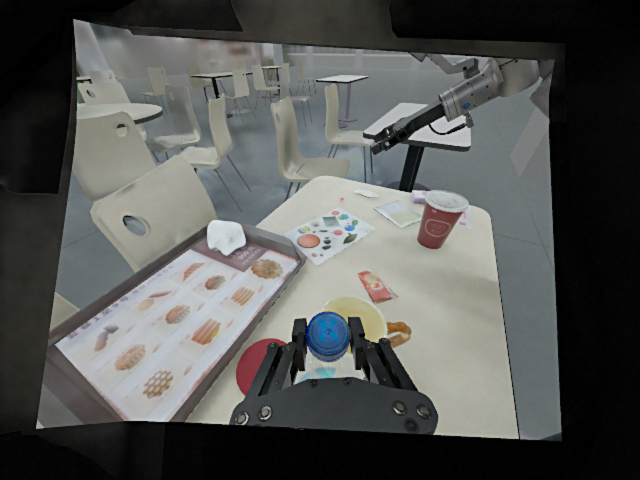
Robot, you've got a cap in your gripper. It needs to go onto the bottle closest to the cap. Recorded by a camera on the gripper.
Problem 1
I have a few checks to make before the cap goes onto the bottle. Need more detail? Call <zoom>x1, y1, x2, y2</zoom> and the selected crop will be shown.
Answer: <zoom>270, 290, 380, 400</zoom>
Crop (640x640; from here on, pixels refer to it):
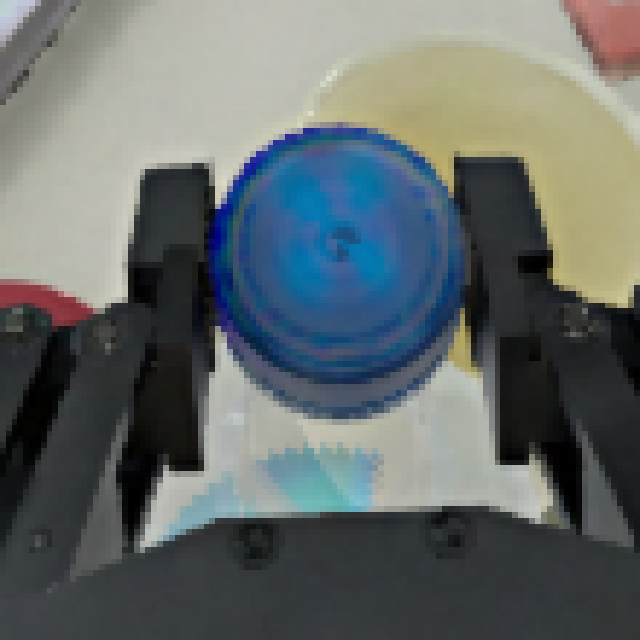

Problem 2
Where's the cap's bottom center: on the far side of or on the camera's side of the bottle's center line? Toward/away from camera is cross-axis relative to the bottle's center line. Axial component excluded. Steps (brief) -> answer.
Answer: Bottom at [338, 289], bottle at [337, 418]
Gap along the axis ≈ 10.9 mm
Pushed straight on, it lands at [335, 329]
Its miss has a component of 88.6 px away from the camera
Scale that way ≈ 7.77 px/mm
Offset = 88.6 / 7.77 = 11.4 mm
Answer: far side

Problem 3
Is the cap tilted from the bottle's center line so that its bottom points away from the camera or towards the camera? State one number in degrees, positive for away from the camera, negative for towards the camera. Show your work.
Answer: If it were straight, the cap would be seen about 27° from end-on
It's seen about 18° from end-on
Its top leans 27 - 18 = 9° towards the camera, so its bottom points away from the camera
Answer: 9

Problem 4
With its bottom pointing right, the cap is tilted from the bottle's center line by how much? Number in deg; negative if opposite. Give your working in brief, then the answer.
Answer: Bottom at [338, 289]
10 mm back along its center line: [338, 261]
If it were straight, that would be at [340, 249]
The difference has a component of 1.5 px left
At about 8.1 px/mm, that's 1.5 / 8.1 = 0.2 mm
Its top leans asin(0.2 / 10) = 1° that way, so its bottom points right
Answer: 1

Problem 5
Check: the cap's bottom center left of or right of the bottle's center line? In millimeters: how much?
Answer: left, 1.0 mm

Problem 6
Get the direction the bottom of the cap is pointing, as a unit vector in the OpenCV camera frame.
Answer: [0.02, 0.67, 0.75]
